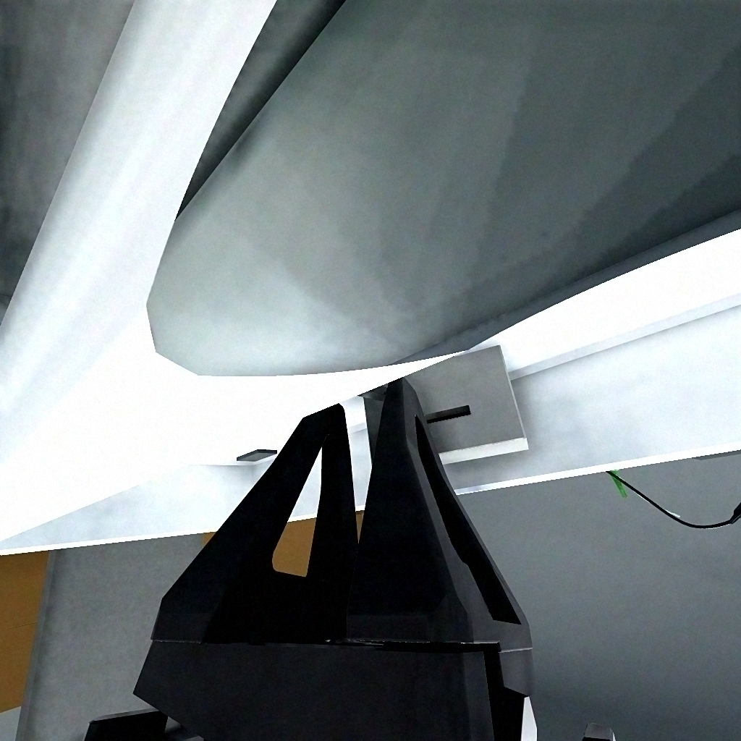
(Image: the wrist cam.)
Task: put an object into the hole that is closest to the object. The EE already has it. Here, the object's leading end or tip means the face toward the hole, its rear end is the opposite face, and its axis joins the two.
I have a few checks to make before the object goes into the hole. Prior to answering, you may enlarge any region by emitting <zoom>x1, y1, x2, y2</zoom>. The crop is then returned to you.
<zoom>220, 260, 460, 500</zoom>
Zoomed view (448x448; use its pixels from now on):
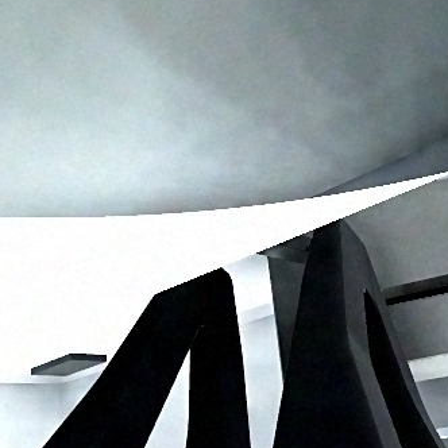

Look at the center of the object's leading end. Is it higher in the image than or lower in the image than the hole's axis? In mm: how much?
higher, 8.1 mm

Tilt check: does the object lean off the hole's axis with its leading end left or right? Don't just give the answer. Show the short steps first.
Leading end at (279, 252)
10 mm back along its center line: (255, 238)
If it were straight, that would be at (257, 239)
The difference has a component of 2.9 px left
At about 4.92 px/mm, that's 2.9 / 4.92 = 0.6 mm
Its rear end leans asin(0.6 / 10) = 3° that way, so its leading end points right
=> right

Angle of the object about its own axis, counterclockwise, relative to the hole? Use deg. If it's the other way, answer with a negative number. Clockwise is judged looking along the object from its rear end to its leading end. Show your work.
Across its leading end, its midline runs from (277, 258) to (281, 246)
Matched to the hole, that would run from (279, 258) to (278, 246)
So it's rolled about 26° clockwise
=> -26

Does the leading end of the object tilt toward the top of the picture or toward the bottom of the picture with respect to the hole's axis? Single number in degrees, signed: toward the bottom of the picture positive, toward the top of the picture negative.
2

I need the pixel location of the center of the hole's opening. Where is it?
(393, 295)

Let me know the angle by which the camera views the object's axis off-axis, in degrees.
31°

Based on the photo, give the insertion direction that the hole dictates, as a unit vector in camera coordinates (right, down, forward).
[0.39, 0.30, 0.87]

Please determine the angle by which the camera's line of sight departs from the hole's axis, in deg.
18°

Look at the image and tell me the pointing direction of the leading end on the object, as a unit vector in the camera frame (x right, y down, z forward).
[0.45, 0.32, 0.84]

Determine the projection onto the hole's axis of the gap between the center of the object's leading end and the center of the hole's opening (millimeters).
11.4 mm

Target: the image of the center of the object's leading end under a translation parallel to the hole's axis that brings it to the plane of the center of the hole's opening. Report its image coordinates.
(300, 265)

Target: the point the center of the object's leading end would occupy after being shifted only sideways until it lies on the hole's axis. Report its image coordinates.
(377, 283)
